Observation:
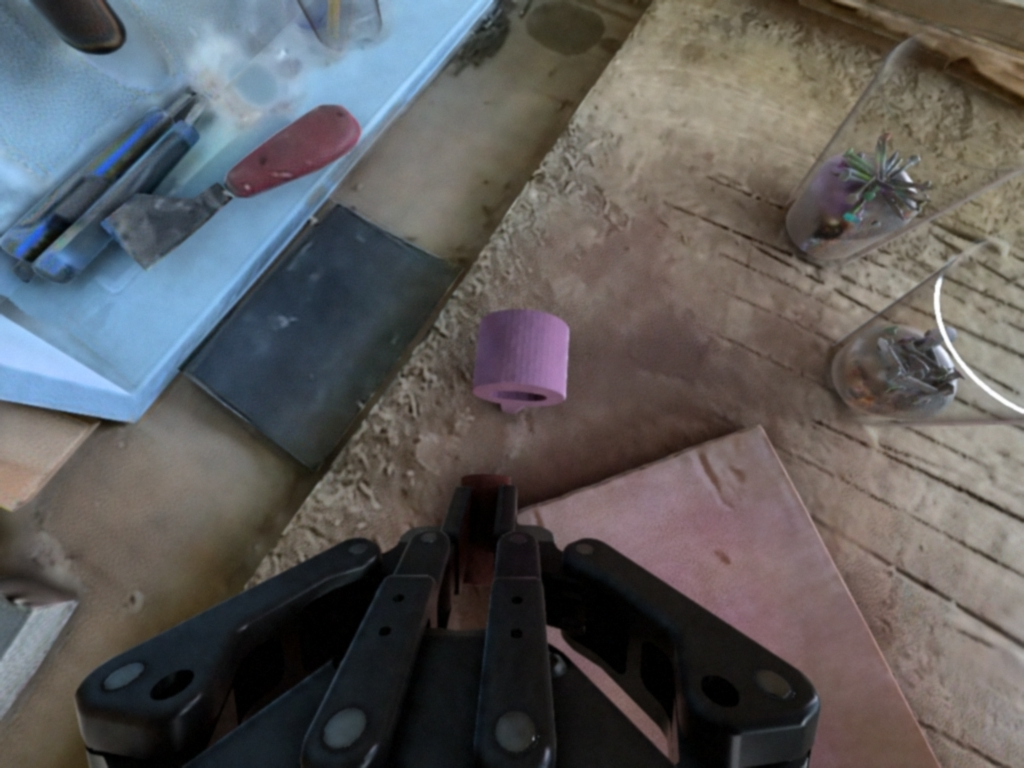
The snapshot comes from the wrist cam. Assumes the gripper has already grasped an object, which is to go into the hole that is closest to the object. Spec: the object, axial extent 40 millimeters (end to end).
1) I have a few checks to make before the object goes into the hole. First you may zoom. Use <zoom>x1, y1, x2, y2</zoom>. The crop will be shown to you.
<zoom>310, 330, 600, 620</zoom>
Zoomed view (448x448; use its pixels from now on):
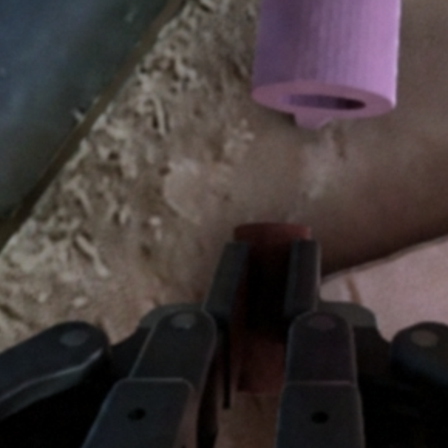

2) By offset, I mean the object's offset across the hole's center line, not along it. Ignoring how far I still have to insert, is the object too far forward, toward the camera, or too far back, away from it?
It's too far back.

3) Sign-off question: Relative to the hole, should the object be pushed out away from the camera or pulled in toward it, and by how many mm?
In toward the camera, 6.5 mm

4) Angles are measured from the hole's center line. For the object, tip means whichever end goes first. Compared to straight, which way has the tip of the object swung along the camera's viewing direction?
Away from the camera

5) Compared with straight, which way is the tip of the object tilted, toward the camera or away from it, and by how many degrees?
Away from the camera, 3°

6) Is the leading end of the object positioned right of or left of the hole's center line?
left

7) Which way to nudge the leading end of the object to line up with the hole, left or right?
right

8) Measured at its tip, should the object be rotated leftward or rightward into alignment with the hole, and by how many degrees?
Rightward, 5°

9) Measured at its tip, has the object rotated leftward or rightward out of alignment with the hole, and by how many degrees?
Leftward, 5°

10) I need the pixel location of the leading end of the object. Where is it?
(271, 224)

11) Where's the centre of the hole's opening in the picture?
(322, 102)

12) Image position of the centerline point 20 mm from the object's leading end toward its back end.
(270, 304)

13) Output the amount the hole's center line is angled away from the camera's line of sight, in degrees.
76

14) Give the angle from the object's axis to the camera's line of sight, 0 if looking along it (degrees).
84

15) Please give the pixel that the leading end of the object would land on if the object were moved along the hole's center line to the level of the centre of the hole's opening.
(284, 104)
